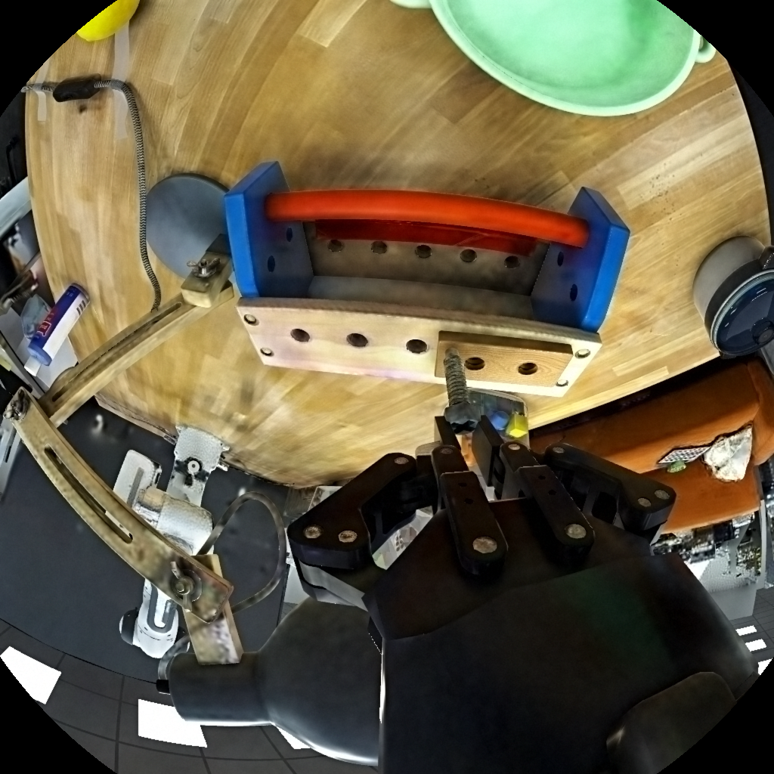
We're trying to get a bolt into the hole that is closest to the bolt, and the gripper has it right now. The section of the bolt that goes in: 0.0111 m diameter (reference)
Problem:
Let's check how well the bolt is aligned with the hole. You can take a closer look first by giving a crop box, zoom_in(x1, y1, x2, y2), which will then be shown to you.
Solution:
zoom_in(390, 300, 510, 420)
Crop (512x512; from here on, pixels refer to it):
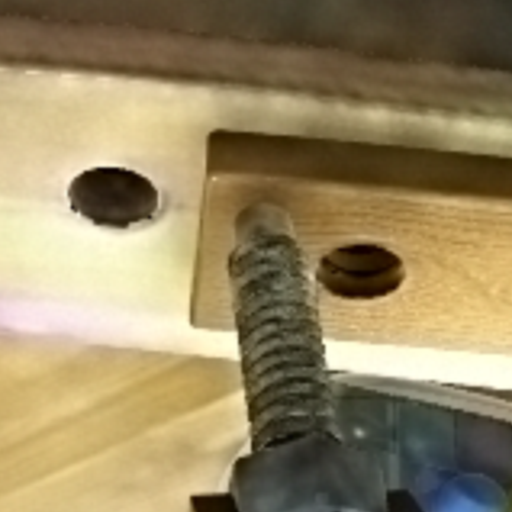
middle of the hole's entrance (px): [360, 273]
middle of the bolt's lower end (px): [260, 220]
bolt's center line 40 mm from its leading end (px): [298, 465]
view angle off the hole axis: 54°
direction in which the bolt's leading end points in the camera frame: [0.00, -0.82, 0.57]
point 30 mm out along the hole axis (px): [362, 446]
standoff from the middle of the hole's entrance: 3.3 mm
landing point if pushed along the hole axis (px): [261, 202]
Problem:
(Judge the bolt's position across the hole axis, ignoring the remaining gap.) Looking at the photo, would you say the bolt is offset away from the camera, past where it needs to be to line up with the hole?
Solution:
No
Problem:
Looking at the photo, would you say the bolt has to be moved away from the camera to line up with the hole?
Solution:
Yes
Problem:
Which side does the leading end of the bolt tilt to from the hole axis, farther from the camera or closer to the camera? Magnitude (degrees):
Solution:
farther, 1°
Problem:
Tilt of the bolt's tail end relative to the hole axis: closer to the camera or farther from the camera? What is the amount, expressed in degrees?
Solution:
closer, 1°
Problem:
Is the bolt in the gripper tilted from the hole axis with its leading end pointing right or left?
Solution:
left
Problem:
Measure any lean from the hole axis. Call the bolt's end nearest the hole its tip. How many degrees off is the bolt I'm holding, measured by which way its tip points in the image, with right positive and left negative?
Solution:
-8°
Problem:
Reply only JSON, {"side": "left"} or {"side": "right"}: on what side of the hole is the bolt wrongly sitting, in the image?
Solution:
{"side": "left"}
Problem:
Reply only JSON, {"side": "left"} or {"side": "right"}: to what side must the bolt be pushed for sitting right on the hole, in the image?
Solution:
{"side": "right"}
